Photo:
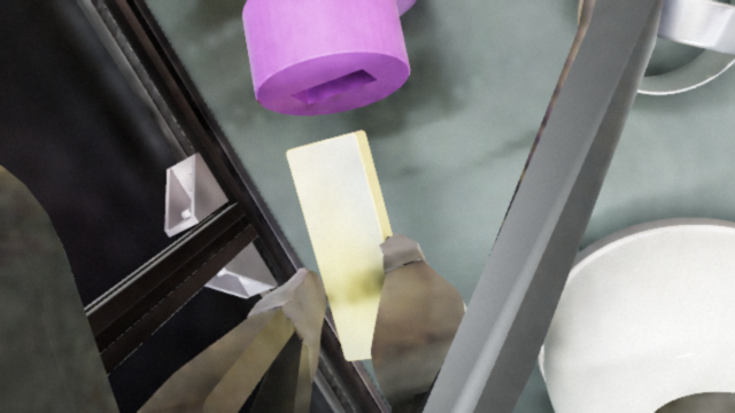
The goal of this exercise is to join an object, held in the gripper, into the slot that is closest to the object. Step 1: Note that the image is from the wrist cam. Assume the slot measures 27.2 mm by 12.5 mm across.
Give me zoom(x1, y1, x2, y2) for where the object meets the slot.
zoom(150, 20, 510, 380)
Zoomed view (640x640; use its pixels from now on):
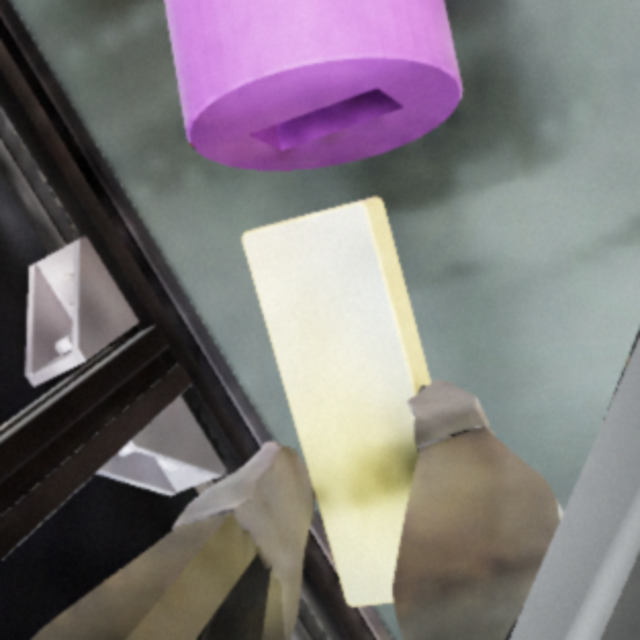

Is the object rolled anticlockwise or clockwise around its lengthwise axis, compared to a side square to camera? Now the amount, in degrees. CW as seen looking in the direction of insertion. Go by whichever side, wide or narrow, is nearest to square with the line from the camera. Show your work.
Across its leading end, its midline runs from [250, 229] to [373, 197]
Square to the camera, that would run from [244, 231] to [376, 196]
So it's rolled about 22° anticlockwise
Answer: Anticlockwise, 22°

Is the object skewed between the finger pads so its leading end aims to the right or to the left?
Right

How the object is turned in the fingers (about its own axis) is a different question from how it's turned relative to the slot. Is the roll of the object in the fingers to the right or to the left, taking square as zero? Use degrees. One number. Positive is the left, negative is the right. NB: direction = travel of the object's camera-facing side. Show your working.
Across its leading end, its midline runs from [250, 229] to [373, 197]
Square in the fingers, that would run from [248, 230] to [375, 196]
So it's rolled about 6° to the left
Answer: 6

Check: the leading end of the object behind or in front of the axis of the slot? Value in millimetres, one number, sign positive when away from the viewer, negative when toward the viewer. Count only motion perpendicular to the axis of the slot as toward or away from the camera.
2.0

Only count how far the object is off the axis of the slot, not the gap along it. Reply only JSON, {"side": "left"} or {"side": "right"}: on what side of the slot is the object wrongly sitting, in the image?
{"side": "left"}

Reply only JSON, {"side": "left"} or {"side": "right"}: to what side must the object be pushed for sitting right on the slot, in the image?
{"side": "right"}

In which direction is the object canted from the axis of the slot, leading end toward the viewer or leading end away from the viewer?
Toward

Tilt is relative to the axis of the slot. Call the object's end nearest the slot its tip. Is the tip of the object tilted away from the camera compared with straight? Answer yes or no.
no

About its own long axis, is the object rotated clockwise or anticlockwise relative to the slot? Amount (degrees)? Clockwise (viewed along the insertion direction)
Clockwise, 3°

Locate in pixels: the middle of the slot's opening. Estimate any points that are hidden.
[326, 121]

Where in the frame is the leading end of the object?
[310, 214]

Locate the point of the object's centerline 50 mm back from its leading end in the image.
[379, 463]

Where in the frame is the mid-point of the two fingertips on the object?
[362, 428]

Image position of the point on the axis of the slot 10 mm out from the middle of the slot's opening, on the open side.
[336, 171]

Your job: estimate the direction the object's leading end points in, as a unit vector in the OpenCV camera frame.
[-0.26, -0.96, -0.14]

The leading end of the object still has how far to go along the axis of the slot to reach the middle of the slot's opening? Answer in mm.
16.7 mm

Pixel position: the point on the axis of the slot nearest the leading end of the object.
[342, 205]

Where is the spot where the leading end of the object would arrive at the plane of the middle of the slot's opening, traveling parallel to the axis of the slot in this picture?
[295, 130]
